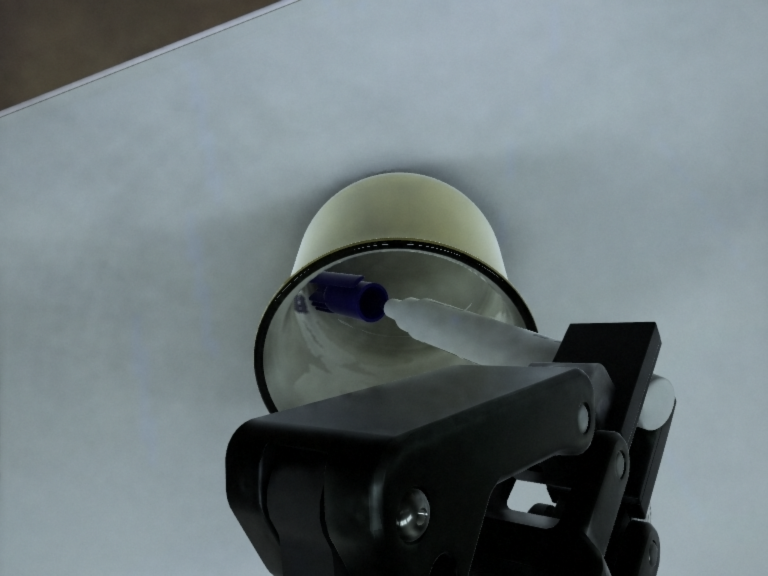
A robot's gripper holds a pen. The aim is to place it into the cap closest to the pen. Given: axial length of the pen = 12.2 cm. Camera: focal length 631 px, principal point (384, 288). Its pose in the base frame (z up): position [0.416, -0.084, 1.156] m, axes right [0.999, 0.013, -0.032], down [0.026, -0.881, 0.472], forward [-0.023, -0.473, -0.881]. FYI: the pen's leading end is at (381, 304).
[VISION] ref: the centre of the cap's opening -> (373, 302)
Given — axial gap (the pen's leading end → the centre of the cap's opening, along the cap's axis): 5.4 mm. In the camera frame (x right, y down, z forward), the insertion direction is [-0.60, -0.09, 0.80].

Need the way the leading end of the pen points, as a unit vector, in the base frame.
[-0.54, -0.26, -0.80]
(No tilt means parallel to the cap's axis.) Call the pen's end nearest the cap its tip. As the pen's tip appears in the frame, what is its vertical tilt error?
Tip tilted up
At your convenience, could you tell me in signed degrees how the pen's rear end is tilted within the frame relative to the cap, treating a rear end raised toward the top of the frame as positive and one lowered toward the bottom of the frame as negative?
-5°
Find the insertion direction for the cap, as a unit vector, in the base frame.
[-0.62, -0.30, -0.73]
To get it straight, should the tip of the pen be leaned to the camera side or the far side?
Lean it 4° to the camera side.
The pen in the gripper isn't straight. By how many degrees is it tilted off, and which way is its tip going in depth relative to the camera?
4°, tip away from the camera
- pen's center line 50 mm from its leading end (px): (461, 333)
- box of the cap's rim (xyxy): [359, 286, 386, 319]
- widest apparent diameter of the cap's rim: 33 px
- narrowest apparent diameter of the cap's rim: 27 px
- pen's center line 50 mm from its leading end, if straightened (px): (472, 321)
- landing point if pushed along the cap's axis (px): (373, 302)
